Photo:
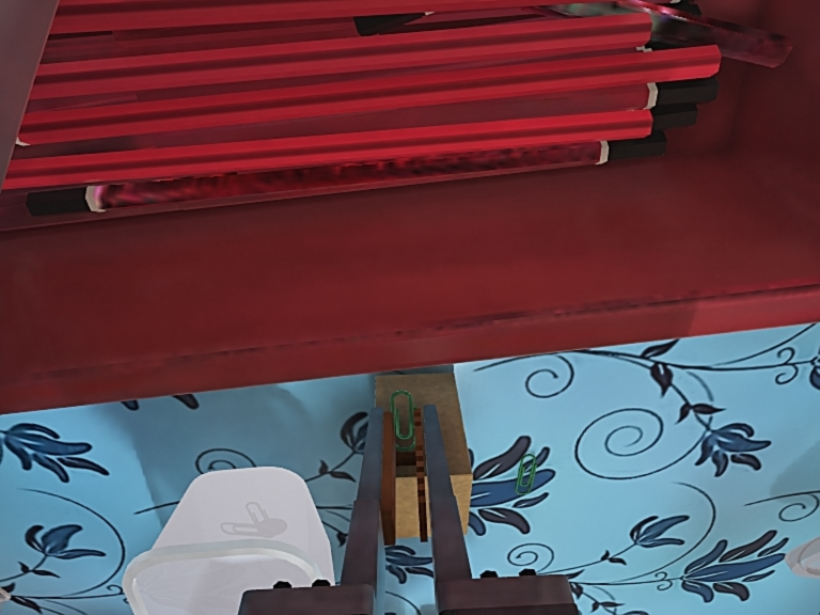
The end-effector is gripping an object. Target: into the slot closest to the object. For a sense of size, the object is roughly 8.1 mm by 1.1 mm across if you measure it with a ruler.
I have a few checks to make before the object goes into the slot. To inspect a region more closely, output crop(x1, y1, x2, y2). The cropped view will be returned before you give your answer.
crop(320, 380, 440, 500)
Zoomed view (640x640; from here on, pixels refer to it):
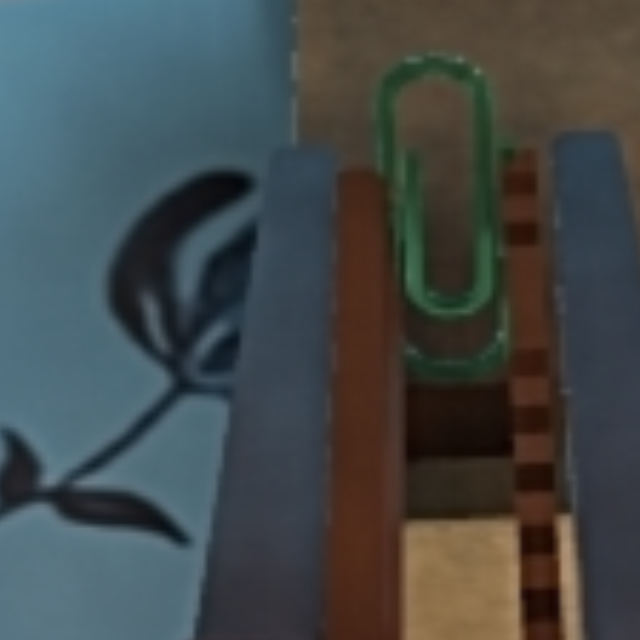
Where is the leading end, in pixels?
(452, 377)
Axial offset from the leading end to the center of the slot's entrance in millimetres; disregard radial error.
2 mm
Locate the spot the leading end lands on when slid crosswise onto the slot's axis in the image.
(458, 400)
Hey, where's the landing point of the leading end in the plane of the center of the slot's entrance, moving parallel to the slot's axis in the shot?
(452, 397)
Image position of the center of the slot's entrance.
(459, 421)
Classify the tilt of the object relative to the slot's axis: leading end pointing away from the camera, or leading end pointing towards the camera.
away
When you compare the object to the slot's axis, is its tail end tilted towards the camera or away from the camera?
towards
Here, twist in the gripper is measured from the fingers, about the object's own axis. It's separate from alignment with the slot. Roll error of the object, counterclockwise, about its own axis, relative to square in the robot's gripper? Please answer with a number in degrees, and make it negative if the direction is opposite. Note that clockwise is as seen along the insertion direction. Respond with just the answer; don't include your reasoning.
-1
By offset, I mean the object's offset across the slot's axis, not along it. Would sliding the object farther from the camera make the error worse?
Yes
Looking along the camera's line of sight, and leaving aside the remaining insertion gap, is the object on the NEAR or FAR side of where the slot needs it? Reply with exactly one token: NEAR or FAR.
FAR
